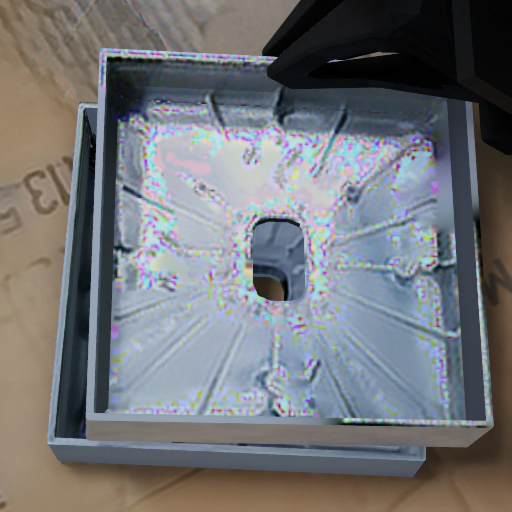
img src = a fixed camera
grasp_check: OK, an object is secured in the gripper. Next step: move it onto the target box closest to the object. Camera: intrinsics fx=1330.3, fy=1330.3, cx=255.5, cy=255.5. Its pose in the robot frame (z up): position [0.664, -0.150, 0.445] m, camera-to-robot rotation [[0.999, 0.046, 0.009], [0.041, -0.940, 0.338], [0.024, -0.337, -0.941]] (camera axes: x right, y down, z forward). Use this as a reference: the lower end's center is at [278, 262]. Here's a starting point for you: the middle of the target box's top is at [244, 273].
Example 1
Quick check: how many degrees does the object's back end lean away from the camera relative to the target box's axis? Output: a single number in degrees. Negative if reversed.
0
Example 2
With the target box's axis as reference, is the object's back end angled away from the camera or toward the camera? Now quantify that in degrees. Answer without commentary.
0°
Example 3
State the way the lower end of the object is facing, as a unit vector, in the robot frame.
[-0.08, -0.01, -1.00]
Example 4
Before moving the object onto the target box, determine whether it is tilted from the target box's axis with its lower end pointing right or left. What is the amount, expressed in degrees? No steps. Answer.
left, 5°
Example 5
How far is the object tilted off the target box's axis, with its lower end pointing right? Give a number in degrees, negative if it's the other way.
-5
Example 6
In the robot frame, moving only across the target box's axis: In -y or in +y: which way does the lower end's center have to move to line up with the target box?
-y
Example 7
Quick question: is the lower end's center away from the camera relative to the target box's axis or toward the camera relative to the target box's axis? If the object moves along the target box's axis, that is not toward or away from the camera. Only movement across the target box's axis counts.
away
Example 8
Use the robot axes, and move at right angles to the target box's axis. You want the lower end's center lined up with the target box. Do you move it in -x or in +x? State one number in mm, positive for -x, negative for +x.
11.7
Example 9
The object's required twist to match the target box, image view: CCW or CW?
CW
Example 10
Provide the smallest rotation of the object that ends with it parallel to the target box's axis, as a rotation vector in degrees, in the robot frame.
[0, -5, 0]
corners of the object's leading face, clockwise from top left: [99, 89], [448, 104], [469, 447], [86, 441]
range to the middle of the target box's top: 48.1 cm
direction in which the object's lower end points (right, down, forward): [-0.10, 0.34, 0.94]
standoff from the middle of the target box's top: 8.1 mm
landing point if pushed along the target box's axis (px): [277, 270]
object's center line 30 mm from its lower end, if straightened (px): [281, 232]
